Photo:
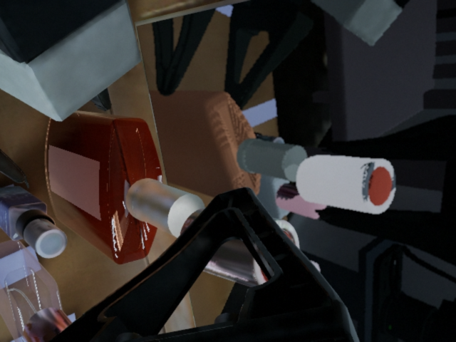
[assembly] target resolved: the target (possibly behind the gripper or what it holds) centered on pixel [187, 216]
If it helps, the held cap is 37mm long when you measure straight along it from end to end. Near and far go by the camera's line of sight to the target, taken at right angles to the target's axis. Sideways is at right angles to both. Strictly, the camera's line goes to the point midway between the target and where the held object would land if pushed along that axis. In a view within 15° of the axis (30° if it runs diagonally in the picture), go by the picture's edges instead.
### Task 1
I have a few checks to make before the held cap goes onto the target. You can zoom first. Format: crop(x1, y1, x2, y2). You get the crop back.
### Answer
crop(120, 160, 240, 280)
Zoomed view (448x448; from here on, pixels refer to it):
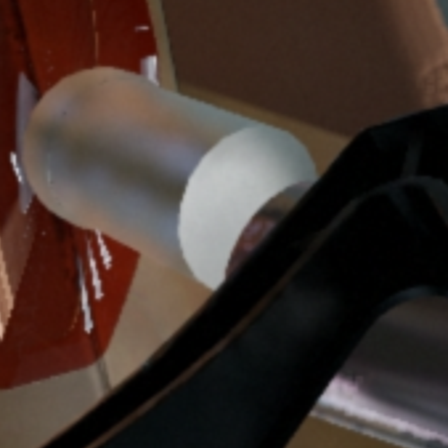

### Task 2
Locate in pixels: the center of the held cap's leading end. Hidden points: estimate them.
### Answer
(310, 291)

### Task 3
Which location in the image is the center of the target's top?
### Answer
(251, 210)

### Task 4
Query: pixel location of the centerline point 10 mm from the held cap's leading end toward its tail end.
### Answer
(377, 307)

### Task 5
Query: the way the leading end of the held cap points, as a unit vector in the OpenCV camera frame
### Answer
[-0.69, -0.03, 0.72]

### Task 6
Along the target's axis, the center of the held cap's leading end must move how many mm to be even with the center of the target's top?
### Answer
9.1 mm

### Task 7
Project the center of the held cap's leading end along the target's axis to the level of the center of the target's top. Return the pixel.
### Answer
(257, 265)

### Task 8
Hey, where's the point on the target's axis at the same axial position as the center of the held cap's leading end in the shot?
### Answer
(304, 233)

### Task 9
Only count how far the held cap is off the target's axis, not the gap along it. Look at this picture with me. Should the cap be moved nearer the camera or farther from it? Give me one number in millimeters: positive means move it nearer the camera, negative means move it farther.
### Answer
+3.9 mm

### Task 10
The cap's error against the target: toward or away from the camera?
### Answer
Away

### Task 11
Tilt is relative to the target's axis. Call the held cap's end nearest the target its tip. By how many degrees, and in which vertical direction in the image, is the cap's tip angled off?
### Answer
8.1° down

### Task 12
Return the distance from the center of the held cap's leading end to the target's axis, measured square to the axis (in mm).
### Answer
6.3 mm
